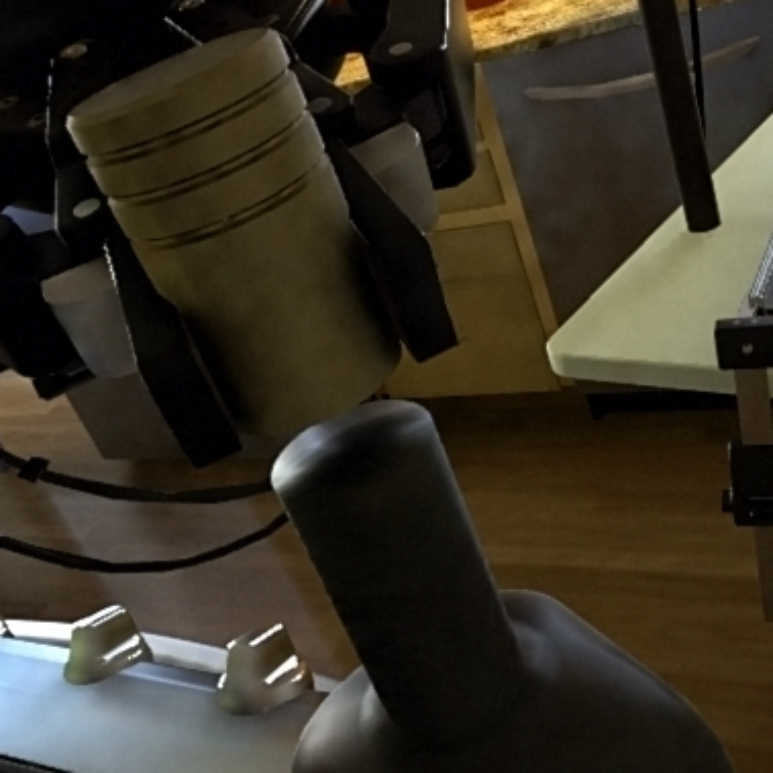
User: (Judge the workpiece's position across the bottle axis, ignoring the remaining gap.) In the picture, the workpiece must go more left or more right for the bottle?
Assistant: More right
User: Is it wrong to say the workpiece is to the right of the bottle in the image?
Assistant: Yes
